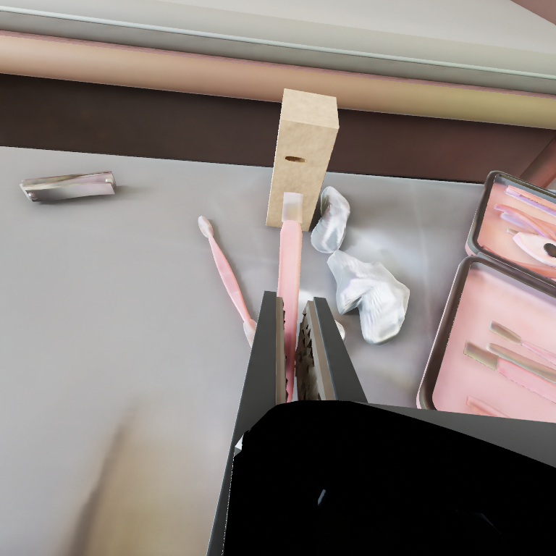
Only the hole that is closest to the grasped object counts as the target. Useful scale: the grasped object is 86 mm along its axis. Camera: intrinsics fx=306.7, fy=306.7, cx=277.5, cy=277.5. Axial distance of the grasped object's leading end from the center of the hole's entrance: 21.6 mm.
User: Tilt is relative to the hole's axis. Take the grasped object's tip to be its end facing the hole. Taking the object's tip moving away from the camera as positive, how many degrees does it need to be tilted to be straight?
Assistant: 15°
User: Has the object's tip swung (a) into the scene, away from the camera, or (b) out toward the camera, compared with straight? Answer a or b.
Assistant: b
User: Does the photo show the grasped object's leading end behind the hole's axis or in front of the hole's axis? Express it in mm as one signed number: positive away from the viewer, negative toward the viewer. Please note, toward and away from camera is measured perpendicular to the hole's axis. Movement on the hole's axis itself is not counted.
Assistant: 3.1
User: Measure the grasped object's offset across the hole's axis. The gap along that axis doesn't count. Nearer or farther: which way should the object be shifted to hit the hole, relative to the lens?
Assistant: Nearer
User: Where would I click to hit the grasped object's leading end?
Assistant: (293, 193)
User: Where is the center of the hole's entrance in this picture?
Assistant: (295, 159)
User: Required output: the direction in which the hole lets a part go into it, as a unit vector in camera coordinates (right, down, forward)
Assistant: [0.07, -0.80, 0.60]
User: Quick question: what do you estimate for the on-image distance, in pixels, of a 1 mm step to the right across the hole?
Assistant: 2.1
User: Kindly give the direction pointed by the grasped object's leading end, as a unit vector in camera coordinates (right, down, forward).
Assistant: [0.06, -0.93, 0.37]
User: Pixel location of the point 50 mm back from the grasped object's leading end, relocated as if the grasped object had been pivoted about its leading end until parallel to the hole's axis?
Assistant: (287, 287)
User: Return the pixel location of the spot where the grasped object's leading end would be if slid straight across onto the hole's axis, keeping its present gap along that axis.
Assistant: (293, 187)
